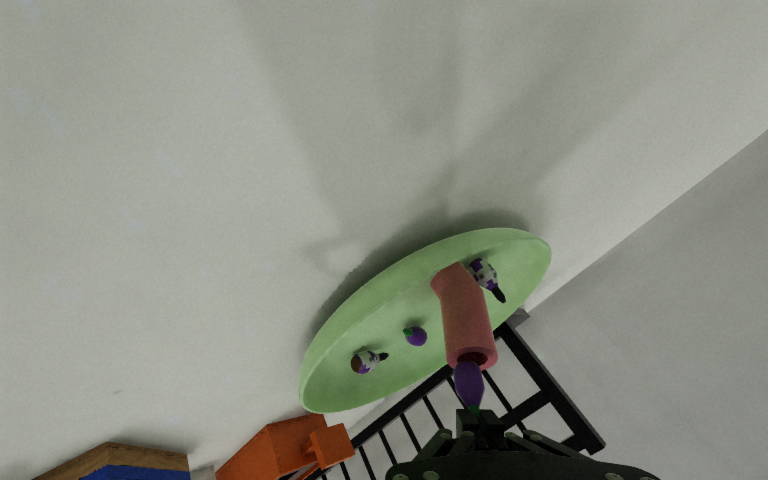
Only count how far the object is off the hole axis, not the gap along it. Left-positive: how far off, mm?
4 mm

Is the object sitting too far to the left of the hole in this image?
Yes

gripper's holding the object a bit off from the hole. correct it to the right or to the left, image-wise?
to the right

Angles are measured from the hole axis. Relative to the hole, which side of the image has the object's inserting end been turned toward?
Left

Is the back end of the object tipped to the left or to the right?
right

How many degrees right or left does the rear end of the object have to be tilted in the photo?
2° left.
